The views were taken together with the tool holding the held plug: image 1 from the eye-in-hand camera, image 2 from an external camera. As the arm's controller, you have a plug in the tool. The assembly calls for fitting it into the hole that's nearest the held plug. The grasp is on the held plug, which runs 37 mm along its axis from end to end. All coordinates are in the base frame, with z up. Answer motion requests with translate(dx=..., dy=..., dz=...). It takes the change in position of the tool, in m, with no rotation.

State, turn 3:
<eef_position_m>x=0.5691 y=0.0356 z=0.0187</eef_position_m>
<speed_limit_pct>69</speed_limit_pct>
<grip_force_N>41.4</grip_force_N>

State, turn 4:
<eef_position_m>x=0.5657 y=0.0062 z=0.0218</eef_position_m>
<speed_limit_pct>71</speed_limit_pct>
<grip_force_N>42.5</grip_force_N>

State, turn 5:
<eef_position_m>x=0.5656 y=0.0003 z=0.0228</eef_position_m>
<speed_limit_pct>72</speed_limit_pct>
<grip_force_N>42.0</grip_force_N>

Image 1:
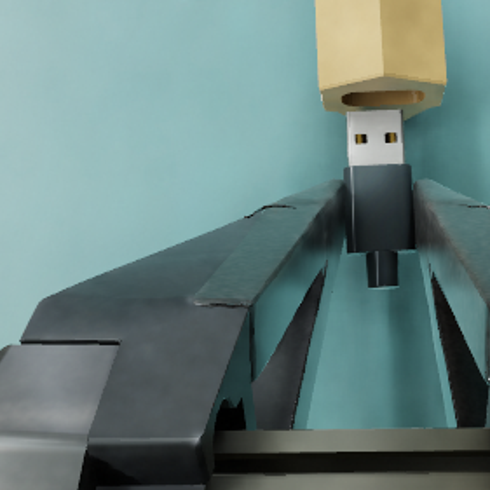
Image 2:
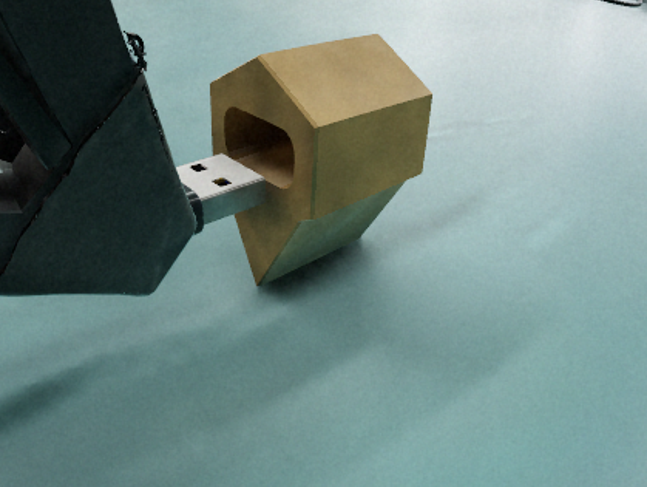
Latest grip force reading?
42.0 N

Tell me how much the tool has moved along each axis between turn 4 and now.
x=-0.0001 y=-0.0059 z=0.0010
